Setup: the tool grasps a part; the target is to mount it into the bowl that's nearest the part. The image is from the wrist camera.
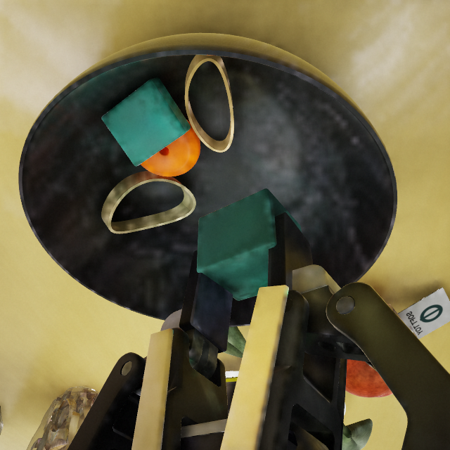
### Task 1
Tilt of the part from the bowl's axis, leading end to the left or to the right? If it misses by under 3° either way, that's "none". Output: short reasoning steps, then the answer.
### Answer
Leading end at (249, 221)
20 mm back along its center line: (249, 259)
If it were straight, that would be at (249, 255)
The difference has a component of 0.6 px to the right
At about 2.44 px/mm, that's 0.6 / 2.44 = 0.2 mm
Its tail end leans asin(0.2 / 20) = 1° that way, so its leading end points to the left
Answer: none
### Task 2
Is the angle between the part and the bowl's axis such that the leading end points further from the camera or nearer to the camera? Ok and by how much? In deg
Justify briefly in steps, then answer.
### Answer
Leading end at (249, 221)
20 mm back along its center line: (249, 259)
If it were straight, that would be at (249, 255)
The difference has a component of 4.3 px further from the camera
At about 1.59 px/mm, that's 4.3 / 1.59 = 2.7 mm
Its tail end leans asin(2.7 / 20) = 8° that way, so its leading end points nearer to the camera
Answer: Nearer, 8°
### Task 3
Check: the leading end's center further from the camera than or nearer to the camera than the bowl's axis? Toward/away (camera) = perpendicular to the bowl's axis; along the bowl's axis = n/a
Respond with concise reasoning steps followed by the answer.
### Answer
Leading end at (249, 221), bowl at (206, 231)
Gap along the axis ≈ 4.2 mm
Pushed straight in, it lands at (249, 214)
Its miss has a component of 19.1 px nearer to the camera
Scale that way ≈ 1.54 px/mm
Offset = 19.1 / 1.54 = 12.4 mm
Answer: Nearer
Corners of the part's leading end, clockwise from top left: (196, 217), (267, 185), (302, 224), (235, 249)
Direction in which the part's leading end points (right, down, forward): [0.03, -0.80, 0.60]
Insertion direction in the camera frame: [0.04, -0.71, 0.71]
